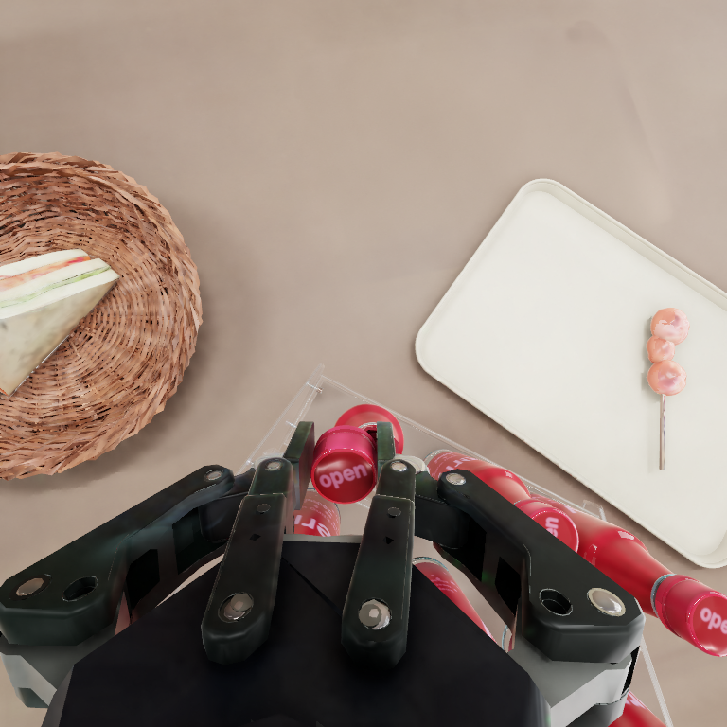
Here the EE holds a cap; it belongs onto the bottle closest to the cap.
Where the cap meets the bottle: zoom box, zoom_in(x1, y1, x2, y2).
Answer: zoom_in(270, 370, 450, 550)
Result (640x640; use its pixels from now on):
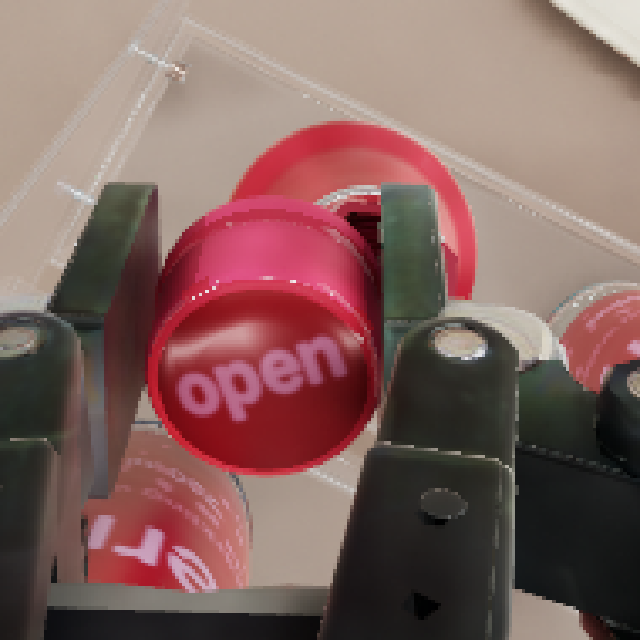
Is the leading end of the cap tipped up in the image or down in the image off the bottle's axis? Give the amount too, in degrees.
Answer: Up, 26°
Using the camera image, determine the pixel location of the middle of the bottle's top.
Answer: (374, 286)
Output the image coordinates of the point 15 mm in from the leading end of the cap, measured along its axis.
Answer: (264, 369)
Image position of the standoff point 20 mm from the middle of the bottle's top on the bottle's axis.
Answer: (388, 303)
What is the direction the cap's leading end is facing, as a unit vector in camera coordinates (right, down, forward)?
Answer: [0.01, -0.30, 0.95]
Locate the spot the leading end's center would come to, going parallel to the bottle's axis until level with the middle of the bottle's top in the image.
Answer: (272, 290)
